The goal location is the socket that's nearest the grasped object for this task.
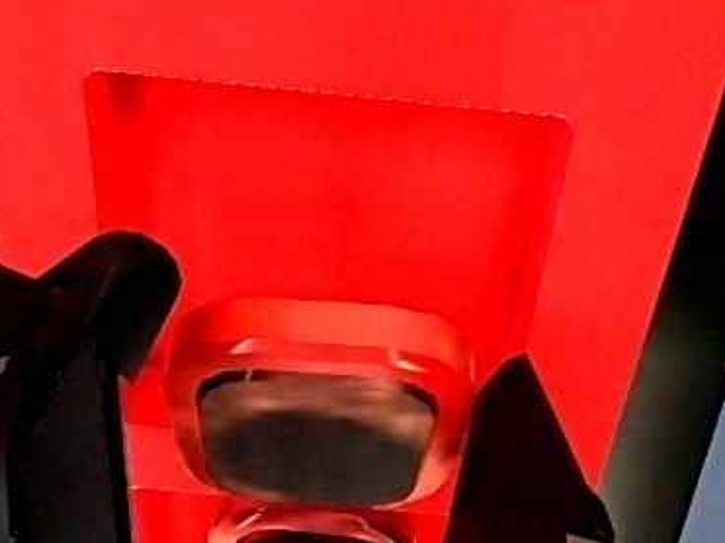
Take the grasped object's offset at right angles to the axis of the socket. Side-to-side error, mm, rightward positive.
0.8 mm

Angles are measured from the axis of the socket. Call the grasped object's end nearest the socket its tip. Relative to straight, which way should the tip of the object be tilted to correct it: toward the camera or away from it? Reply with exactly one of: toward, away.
away

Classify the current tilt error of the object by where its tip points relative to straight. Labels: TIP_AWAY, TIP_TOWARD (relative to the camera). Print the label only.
TIP_TOWARD

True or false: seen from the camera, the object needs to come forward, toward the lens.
True

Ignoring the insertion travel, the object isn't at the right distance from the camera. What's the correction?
Bring it closer to the camera.

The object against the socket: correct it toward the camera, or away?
toward the camera
